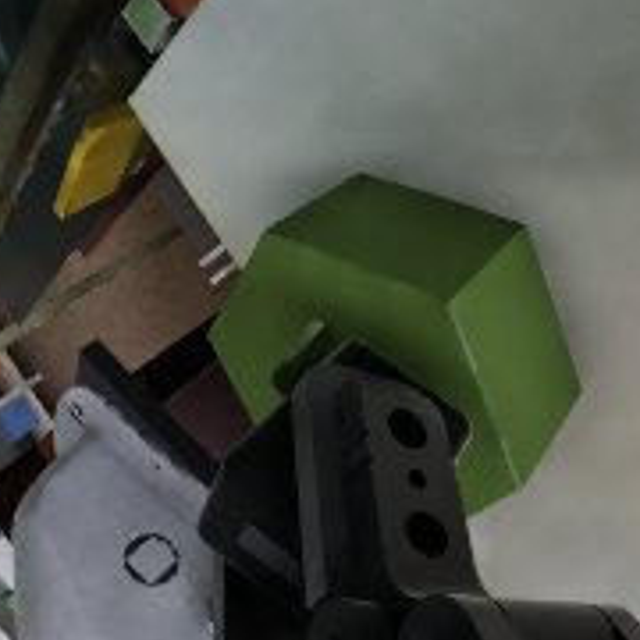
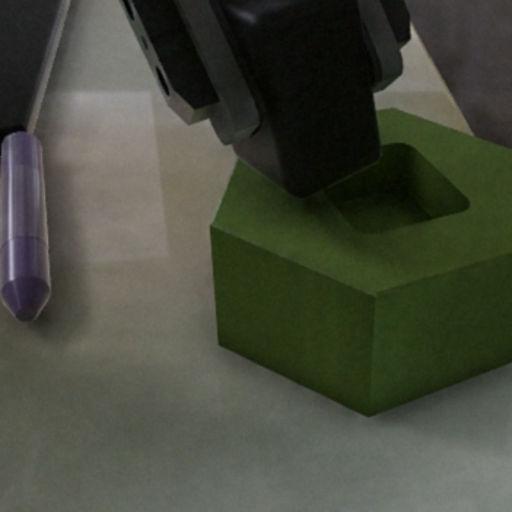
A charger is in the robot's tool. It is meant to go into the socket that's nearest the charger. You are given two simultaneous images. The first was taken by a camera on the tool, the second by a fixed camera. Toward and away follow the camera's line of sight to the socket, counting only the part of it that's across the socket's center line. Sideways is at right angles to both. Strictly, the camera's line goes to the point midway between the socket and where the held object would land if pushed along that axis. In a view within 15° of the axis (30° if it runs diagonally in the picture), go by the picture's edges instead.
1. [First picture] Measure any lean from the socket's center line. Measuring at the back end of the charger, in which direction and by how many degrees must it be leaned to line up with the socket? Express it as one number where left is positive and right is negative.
+3°
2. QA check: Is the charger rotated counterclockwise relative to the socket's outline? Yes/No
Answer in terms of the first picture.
Yes
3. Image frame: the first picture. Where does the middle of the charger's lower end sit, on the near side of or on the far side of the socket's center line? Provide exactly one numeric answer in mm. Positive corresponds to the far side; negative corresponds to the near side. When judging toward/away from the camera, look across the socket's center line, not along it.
-16.0
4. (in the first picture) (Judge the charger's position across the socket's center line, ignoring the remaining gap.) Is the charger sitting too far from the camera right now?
No
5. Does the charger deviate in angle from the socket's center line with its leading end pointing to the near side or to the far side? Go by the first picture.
far side
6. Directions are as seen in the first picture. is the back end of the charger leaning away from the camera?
no
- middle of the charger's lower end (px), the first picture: [391, 414]
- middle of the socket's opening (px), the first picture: [346, 406]
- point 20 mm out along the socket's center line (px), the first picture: [287, 463]
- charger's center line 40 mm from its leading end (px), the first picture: [281, 550]
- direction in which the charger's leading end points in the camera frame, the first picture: [0.46, -0.42, 0.78]
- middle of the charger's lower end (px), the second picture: [309, 161]
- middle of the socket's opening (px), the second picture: [386, 184]
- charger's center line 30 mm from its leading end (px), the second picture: [283, 40]
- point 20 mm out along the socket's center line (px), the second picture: [391, 108]
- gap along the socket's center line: 5.7 mm
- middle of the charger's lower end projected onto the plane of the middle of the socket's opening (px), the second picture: [309, 182]
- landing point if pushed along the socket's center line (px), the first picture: [406, 397]
